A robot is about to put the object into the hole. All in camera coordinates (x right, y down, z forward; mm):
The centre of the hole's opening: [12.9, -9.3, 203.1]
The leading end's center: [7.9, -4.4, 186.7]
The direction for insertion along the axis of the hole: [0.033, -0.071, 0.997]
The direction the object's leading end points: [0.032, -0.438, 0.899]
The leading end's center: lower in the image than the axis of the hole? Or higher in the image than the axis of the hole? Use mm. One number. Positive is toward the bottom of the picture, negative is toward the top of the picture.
+4
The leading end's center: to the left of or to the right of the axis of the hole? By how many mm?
4 mm left
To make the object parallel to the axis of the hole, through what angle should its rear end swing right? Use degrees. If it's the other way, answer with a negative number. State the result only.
0
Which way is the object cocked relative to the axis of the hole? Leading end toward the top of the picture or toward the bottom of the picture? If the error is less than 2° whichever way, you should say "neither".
Up
